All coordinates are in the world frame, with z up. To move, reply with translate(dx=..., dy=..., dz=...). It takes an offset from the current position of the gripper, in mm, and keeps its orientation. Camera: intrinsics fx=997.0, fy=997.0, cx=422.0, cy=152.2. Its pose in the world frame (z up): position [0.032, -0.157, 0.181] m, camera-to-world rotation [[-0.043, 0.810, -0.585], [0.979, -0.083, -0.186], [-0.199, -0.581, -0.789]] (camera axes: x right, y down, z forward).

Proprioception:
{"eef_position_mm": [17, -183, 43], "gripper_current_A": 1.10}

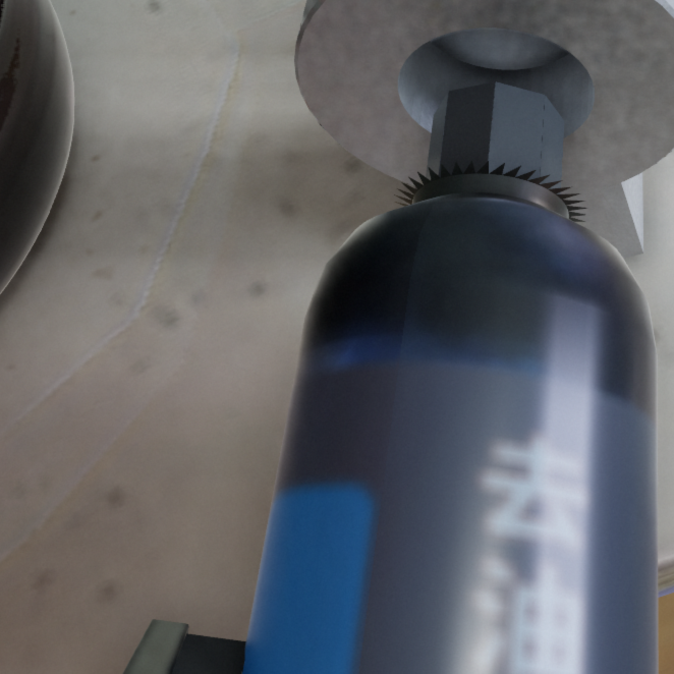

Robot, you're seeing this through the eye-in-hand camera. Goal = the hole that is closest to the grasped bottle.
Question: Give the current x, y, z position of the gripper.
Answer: [17, -183, 43]
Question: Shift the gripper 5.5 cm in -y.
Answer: translate(dx=0, dy=-55, dz=0)
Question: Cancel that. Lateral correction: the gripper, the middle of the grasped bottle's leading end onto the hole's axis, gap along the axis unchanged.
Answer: translate(dx=0, dy=-1, dz=0)
